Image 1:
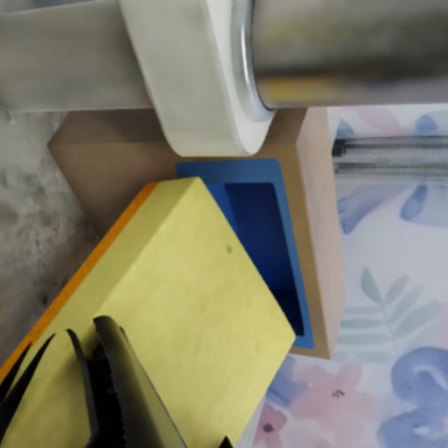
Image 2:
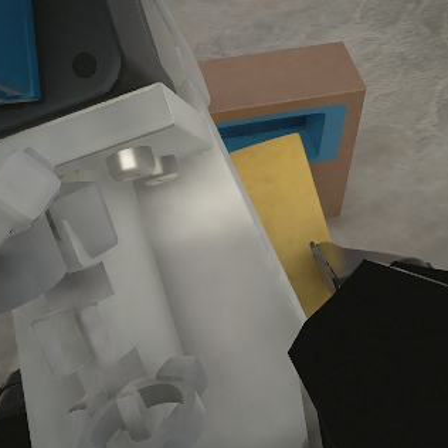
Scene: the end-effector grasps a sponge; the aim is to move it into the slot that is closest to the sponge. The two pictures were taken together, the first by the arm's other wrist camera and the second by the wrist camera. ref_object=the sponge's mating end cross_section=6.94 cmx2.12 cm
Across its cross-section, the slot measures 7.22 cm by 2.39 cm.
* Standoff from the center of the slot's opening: 4.6 mm
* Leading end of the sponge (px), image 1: [228, 261]

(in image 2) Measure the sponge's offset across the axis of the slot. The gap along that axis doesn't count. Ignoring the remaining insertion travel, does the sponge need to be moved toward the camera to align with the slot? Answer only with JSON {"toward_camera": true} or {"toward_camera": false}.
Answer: {"toward_camera": true}

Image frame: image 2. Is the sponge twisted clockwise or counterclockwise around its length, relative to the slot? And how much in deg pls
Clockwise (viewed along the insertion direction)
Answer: 14° counterclockwise
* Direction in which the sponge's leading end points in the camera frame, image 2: [-0.24, -0.91, 0.34]
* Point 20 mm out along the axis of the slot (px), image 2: [241, 189]

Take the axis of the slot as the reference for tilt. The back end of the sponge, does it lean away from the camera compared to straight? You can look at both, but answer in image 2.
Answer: Yes

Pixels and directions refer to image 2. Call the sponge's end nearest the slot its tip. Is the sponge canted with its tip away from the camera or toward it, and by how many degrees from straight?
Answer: Tip toward the camera, 13°
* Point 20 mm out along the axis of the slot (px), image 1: [236, 320]
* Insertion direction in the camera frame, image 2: [-0.21, -0.81, 0.55]
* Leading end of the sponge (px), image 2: [213, 172]
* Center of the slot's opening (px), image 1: [254, 268]
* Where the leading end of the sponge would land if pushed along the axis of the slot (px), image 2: [211, 163]
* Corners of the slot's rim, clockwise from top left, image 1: [188, 181], [274, 182], [306, 336], [241, 327]
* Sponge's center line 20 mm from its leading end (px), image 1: [194, 313]
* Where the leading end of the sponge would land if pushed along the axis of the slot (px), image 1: [233, 250]

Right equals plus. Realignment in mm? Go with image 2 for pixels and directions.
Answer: 8.5 mm

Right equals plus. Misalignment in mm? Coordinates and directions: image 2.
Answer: -8.5 mm
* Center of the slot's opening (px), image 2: [230, 150]
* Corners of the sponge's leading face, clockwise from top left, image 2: [117, 188], [297, 128], [303, 156], [140, 209]
